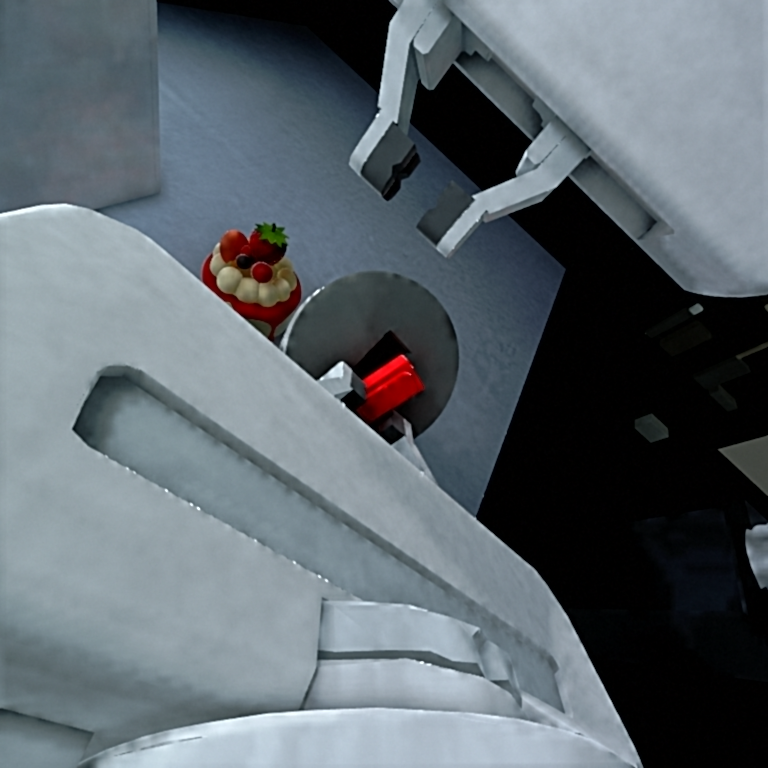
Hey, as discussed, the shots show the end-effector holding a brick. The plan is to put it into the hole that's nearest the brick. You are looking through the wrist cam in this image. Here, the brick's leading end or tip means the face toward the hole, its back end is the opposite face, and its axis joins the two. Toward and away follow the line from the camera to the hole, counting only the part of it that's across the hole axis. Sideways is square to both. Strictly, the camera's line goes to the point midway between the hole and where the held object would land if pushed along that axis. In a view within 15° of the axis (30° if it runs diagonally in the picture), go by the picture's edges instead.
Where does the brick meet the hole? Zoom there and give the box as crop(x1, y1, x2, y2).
crop(280, 290, 460, 470)
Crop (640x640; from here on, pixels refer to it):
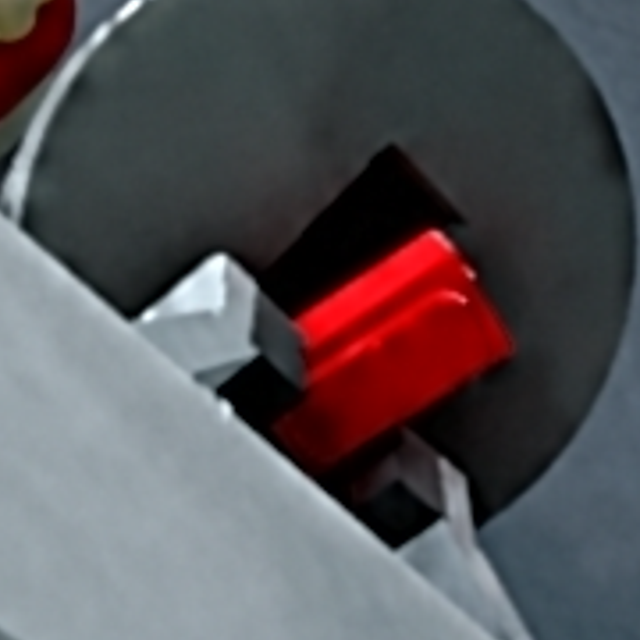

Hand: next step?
Tilt the brick's back end 10.4° toward the top of the picture, pivoting on its leading end. Roll it 10.7° anticlockwise, as seen from its back end. Shift the brick 8.0 mm toward the top of the picture and 4.4 mm nearer to the camera. Then slide it straight in.

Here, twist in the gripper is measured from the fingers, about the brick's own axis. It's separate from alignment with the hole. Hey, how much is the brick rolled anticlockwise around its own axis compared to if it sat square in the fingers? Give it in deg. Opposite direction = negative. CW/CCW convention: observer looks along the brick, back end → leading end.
-11.6

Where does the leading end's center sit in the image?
[364, 342]

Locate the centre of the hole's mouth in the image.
[352, 268]

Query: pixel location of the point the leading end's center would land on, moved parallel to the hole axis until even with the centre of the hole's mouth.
[351, 334]

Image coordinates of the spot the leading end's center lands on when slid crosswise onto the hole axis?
[364, 274]

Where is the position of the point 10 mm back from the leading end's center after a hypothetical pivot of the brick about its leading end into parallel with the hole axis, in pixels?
[387, 356]
